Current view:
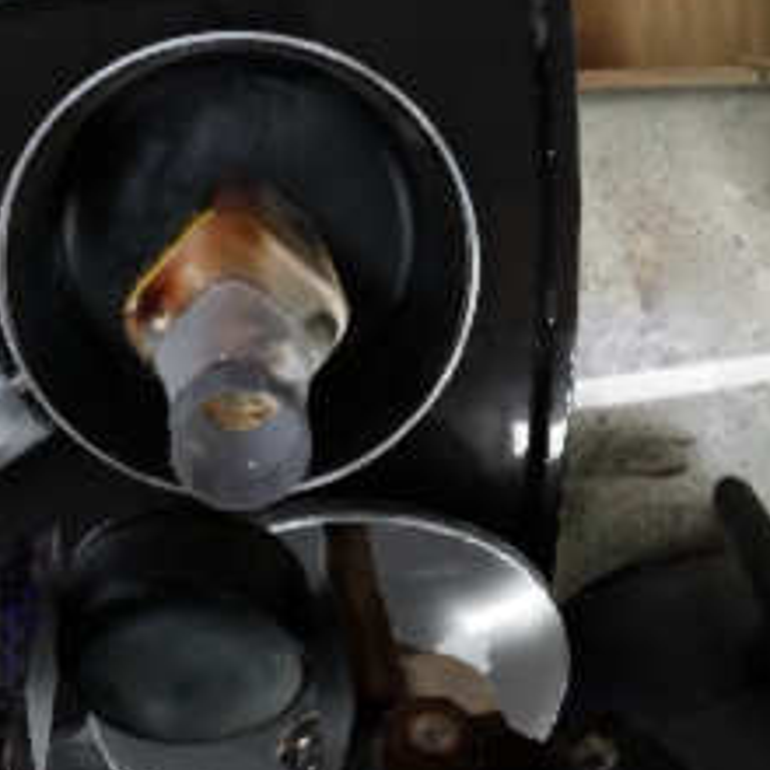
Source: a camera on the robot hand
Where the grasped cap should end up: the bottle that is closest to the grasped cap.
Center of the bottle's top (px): (240, 450)
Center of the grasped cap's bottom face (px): (189, 591)
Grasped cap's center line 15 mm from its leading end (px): (187, 655)
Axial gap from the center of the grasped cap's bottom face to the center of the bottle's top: 6.8 cm
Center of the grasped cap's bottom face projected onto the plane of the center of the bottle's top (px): (204, 414)
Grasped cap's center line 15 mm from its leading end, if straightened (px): (184, 650)

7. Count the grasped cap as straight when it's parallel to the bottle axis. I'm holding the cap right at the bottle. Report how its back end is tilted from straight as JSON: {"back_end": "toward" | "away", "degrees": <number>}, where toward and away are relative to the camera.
{"back_end": "away", "degrees": 5}

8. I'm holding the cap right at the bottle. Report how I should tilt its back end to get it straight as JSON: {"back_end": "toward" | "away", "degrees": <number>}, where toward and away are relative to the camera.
{"back_end": "toward", "degrees": 5}

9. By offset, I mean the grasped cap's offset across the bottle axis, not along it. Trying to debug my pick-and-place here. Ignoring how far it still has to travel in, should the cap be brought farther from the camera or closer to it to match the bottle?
Farther

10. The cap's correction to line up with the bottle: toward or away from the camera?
Away

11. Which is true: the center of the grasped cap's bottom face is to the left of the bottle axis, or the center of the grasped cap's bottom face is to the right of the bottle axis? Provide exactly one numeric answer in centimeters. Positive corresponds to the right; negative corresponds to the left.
-0.9

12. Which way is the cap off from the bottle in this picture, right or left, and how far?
Left, 9 mm
